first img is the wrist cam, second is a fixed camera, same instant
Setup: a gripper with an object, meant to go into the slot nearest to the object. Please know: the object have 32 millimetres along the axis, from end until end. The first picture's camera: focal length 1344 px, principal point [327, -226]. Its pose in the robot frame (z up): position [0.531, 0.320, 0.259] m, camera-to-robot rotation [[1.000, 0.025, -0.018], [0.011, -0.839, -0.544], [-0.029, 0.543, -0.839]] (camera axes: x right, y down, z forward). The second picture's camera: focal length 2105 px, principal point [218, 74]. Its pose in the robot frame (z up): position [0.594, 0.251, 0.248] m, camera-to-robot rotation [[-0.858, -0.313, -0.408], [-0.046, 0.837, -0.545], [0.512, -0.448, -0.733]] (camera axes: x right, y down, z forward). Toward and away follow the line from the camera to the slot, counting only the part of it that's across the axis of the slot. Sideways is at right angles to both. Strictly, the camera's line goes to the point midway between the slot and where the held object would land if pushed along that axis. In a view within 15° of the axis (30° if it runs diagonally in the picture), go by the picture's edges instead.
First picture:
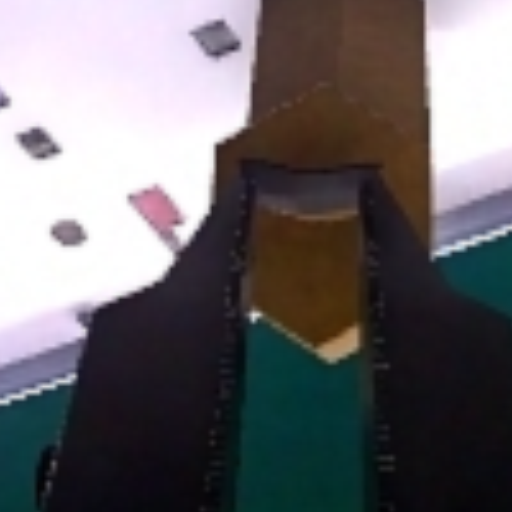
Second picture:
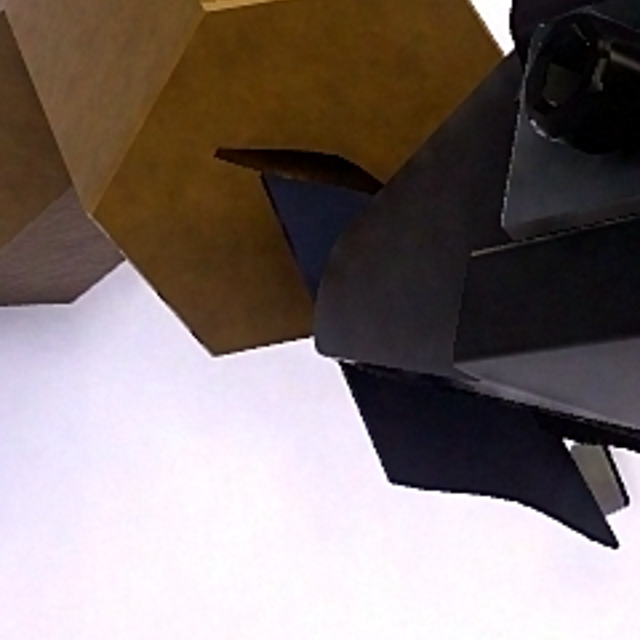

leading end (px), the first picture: [306, 208]
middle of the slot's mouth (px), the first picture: [320, 211]
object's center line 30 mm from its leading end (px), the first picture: [310, 169]
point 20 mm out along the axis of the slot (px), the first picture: [307, 184]
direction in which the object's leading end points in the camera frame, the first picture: [-0.03, 0.43, 0.90]
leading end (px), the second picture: [362, 202]
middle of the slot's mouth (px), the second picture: [326, 172]
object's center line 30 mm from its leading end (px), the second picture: [502, 490]
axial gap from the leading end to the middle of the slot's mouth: 3.2 mm
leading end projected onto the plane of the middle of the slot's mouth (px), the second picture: [346, 175]
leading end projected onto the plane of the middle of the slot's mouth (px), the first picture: [308, 212]
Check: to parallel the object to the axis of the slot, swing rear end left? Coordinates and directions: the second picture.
no
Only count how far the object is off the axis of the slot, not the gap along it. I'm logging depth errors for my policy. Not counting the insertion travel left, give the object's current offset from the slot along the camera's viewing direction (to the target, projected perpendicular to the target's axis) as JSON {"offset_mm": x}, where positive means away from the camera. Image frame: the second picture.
{"offset_mm": 1.1}
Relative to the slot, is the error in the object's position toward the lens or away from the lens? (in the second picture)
Away from the lens
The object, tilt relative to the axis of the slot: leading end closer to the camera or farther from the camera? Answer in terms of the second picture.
farther
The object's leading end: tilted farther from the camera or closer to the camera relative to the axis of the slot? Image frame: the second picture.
farther
